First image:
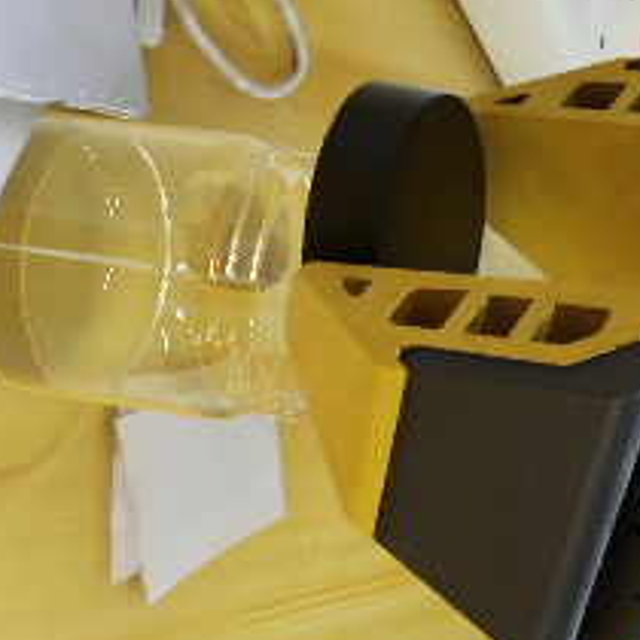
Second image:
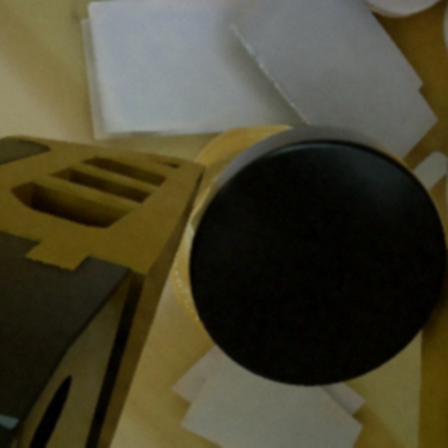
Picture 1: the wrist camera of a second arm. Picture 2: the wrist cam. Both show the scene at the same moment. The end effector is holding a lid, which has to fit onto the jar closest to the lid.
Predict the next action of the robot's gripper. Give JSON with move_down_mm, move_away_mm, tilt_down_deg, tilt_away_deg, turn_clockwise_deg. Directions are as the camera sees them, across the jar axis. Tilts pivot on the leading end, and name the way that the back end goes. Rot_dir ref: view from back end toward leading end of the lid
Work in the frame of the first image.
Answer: {"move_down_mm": 11.5, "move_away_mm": 1.0, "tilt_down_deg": -3, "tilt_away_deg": -1, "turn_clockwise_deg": 0}
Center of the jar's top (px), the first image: (313, 289)
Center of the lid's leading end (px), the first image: (359, 227)
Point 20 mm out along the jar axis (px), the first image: (421, 304)
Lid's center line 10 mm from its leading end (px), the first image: (414, 237)
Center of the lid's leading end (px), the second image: (314, 241)
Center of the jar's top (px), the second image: (271, 263)
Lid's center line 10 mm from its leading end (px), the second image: (319, 261)
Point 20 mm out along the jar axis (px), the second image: (277, 305)
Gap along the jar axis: 7.6 mm
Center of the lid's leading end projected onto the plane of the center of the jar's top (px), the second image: (309, 229)
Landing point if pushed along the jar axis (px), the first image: (317, 222)
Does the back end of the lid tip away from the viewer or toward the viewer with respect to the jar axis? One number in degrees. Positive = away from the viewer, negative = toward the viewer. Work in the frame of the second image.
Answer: 2.4
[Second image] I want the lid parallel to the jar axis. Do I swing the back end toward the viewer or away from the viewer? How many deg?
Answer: Toward, 2.4 degrees
